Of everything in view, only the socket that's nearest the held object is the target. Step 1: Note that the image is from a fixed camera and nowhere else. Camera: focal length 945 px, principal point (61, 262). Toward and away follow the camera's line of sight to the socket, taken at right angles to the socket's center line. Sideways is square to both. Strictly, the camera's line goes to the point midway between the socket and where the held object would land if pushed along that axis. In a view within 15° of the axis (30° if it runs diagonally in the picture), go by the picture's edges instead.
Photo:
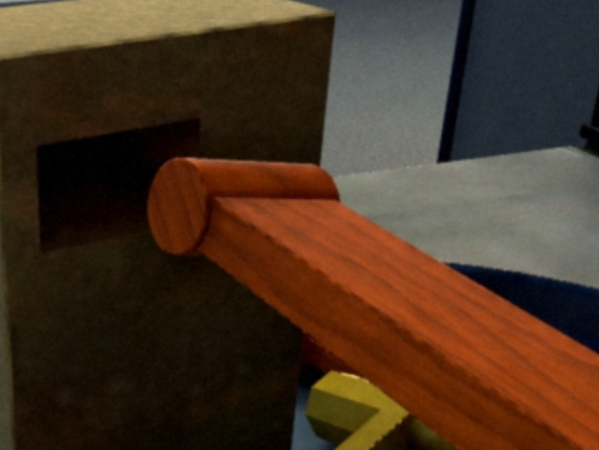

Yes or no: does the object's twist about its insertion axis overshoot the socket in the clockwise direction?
Yes

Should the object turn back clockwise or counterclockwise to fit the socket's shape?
counterclockwise

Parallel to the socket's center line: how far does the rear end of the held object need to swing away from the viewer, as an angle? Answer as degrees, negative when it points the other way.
-4.7

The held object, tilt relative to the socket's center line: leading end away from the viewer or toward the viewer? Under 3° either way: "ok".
Toward

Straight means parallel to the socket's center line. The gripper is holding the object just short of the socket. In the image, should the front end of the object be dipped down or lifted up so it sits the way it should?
down

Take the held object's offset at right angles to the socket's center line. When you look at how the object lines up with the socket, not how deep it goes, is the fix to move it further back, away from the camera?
No
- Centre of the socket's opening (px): (121, 185)
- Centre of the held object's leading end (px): (217, 189)
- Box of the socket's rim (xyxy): [36, 117, 200, 253]
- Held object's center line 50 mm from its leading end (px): (472, 359)
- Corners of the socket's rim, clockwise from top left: (36, 145), (200, 117), (195, 219), (40, 253)
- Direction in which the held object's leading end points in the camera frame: [-0.46, -0.45, 0.76]
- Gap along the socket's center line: 21.3 mm
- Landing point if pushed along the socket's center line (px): (148, 150)
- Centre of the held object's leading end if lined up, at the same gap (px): (186, 228)
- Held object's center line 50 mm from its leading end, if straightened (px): (466, 332)
